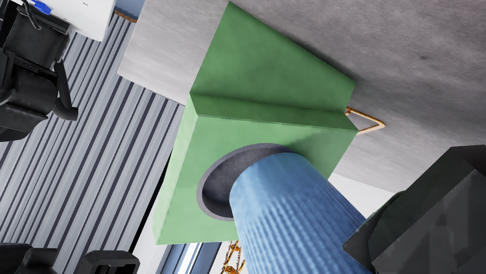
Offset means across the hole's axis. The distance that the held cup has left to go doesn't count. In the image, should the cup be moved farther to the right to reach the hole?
No

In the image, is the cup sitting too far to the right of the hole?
Yes

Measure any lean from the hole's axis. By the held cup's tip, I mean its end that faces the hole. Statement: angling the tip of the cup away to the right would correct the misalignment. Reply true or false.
true

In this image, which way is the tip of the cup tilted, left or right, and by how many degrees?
Left, 3 degrees

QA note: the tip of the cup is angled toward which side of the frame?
Left

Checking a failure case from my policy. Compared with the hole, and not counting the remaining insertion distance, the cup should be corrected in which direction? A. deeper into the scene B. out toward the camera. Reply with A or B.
B

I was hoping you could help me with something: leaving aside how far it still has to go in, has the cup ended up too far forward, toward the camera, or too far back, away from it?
back
